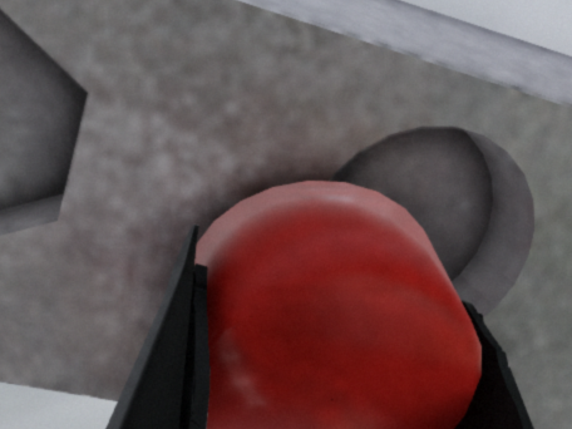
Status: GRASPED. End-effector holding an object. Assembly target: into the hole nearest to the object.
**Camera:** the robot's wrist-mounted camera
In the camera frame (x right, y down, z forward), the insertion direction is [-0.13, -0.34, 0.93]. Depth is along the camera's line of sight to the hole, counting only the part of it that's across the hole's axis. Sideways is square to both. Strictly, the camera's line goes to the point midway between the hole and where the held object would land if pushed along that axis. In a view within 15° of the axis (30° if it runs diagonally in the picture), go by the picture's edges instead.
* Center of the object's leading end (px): (309, 287)
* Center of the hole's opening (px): (419, 244)
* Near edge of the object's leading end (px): (233, 205)
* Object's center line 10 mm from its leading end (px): (321, 346)
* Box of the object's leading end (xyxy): [185, 180, 435, 374]
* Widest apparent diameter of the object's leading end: 252 px
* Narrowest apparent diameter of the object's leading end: 193 px
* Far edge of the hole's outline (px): (477, 322)
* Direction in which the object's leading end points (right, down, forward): [0.00, -0.52, 0.86]
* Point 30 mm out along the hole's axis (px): (565, 382)
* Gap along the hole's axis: 6 mm
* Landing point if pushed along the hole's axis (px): (297, 267)
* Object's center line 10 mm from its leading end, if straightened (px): (333, 331)
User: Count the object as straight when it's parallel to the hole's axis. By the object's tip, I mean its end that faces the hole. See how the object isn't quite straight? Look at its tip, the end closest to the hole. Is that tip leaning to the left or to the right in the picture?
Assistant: Right
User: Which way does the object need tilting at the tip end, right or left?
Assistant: Left
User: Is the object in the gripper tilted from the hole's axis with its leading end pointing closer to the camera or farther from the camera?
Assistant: Closer
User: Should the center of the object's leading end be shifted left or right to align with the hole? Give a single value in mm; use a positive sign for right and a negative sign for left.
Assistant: 15
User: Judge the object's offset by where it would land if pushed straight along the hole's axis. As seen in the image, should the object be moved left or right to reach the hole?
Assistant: Right
